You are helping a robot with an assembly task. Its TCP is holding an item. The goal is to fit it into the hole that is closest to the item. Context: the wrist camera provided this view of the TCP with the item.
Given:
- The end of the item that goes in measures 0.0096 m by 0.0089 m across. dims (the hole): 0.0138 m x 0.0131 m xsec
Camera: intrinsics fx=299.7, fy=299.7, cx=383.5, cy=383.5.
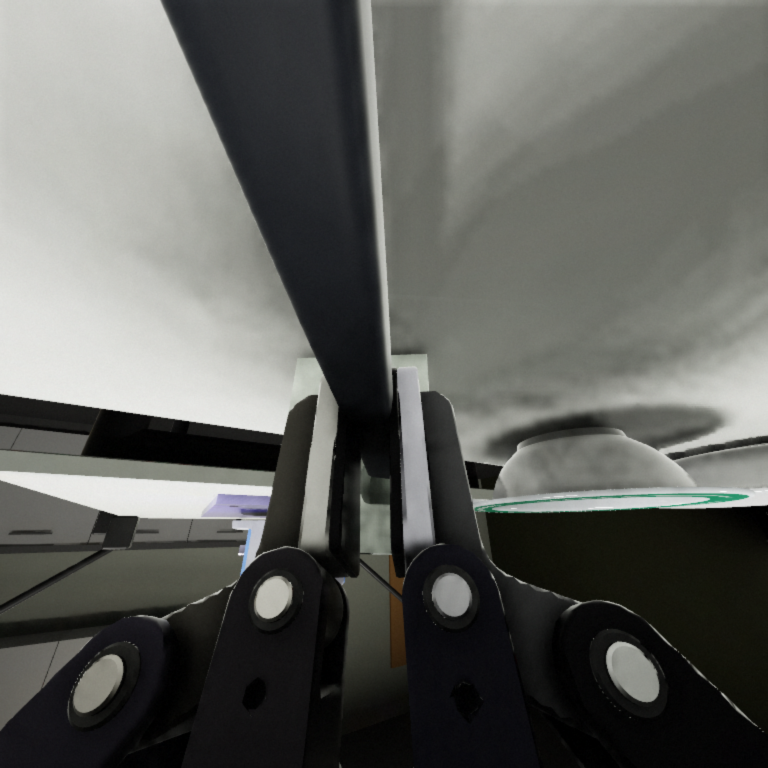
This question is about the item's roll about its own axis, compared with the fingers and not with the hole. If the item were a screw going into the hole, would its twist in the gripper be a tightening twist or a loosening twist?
It would be a tightening twist of 8 degrees.
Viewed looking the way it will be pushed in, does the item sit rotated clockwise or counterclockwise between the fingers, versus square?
clockwise
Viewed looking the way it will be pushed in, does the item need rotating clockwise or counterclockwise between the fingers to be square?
counterclockwise
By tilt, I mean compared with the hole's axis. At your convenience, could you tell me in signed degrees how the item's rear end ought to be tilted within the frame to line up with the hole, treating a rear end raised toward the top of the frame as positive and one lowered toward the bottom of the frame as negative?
-5°
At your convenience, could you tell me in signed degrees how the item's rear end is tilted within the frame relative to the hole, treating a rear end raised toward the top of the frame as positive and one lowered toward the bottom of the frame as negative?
+5°
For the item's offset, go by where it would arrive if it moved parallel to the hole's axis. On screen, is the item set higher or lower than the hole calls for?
higher
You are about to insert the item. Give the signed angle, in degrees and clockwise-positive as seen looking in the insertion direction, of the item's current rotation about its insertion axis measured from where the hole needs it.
+5°
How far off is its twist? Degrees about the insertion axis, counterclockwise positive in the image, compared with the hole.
-5
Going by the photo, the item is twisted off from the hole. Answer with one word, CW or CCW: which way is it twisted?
CW
